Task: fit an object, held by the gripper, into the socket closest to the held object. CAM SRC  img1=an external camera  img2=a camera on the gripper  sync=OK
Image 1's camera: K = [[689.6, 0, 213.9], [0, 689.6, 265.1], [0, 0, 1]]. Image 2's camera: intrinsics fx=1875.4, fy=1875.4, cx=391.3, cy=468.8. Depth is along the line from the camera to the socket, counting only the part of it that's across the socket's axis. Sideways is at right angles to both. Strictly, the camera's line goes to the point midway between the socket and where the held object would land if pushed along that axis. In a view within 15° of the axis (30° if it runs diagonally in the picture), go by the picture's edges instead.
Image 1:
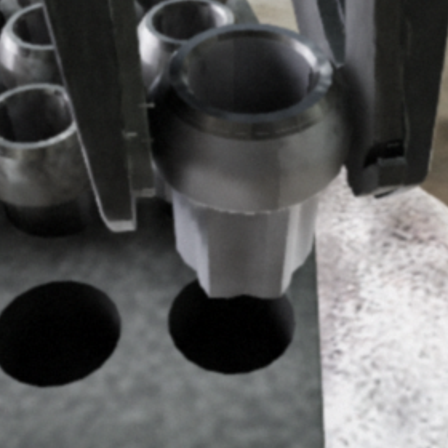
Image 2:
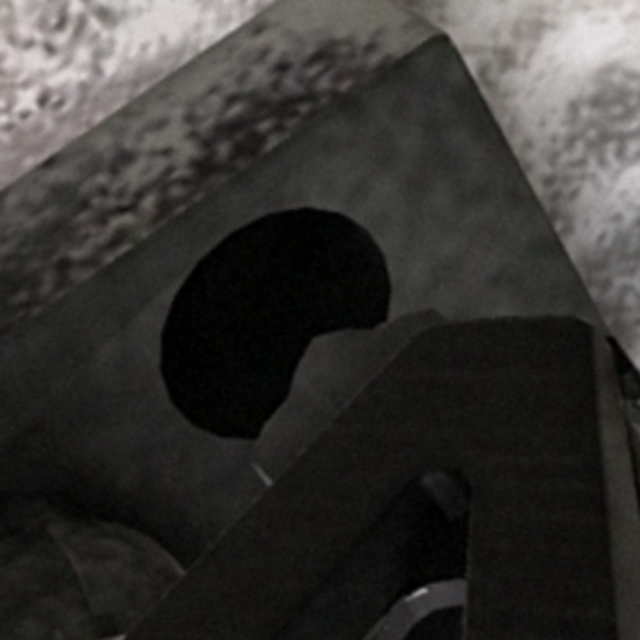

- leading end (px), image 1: (244, 251)
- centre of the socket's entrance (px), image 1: (231, 319)
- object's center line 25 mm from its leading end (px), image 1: (249, 96)
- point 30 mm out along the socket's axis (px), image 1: (233, 165)
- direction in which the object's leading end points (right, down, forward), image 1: [0.01, 0.62, 0.79]
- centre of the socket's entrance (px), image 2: (278, 326)
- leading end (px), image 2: (363, 421)
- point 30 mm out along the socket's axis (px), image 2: (519, 560)
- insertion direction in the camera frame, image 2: [-0.52, -0.52, 0.68]
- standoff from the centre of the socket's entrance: 14 mm
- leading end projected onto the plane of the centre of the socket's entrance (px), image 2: (259, 319)
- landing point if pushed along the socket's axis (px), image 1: (242, 315)

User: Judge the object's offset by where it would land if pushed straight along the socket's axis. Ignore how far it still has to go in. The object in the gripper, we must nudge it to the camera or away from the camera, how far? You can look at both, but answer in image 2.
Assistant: Away from the camera, 2 mm.

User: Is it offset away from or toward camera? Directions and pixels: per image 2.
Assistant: Toward

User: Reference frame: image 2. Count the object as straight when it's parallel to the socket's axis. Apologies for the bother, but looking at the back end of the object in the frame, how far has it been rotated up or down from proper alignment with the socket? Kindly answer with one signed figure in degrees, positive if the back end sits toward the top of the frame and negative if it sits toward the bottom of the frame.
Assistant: +2°

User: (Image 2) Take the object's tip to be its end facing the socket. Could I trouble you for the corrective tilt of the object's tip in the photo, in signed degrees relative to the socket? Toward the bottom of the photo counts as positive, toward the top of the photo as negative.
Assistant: -2°

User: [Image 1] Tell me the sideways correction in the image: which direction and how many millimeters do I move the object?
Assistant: Left, 2 mm

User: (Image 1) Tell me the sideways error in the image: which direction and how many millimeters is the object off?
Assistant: Right, 2 mm

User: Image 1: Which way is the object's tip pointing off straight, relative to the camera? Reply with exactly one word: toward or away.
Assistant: away

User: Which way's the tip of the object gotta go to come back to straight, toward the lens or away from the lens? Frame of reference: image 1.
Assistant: Toward
